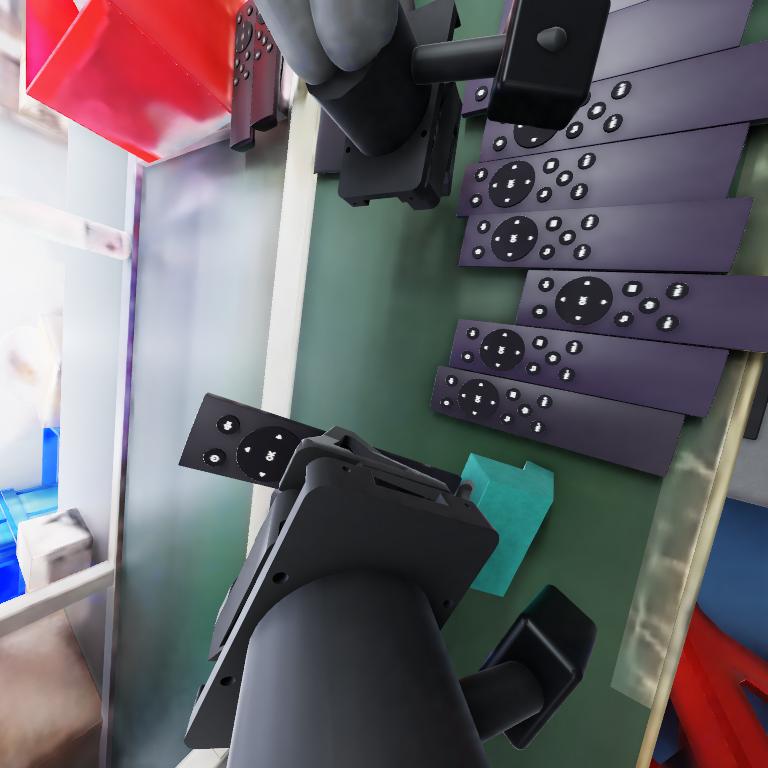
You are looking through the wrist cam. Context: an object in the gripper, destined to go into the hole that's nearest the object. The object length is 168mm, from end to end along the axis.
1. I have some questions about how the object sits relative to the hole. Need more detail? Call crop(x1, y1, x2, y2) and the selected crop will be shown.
crop(190, 290, 540, 640)
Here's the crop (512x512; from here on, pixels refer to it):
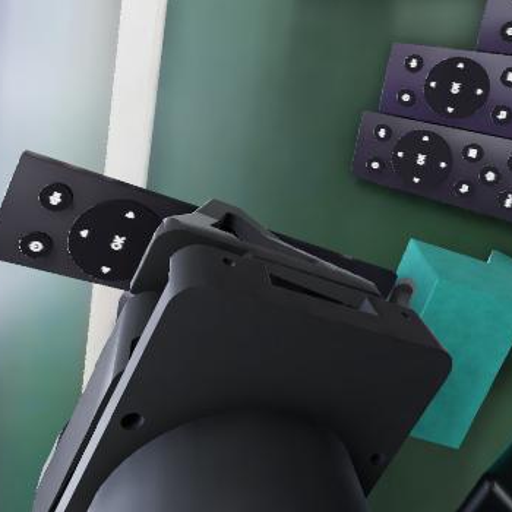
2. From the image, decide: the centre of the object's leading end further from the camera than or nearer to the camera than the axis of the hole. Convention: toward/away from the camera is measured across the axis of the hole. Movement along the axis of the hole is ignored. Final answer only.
Further
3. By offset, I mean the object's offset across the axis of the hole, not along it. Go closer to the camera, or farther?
Closer.
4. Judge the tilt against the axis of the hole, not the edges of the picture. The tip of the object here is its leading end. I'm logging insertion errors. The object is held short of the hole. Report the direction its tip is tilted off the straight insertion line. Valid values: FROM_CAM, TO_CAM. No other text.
FROM_CAM
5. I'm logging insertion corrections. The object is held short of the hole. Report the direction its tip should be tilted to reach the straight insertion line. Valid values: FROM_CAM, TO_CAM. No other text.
TO_CAM
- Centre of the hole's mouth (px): (389, 321)
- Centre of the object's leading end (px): (371, 303)
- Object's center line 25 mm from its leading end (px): (330, 291)
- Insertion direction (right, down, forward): [0.95, 0.31, 0.08]
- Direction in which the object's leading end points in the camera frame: [0.86, 0.37, 0.35]
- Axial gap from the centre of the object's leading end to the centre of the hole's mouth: 9.3 mm
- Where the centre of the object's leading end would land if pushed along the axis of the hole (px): (388, 308)
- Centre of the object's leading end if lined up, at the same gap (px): (372, 316)
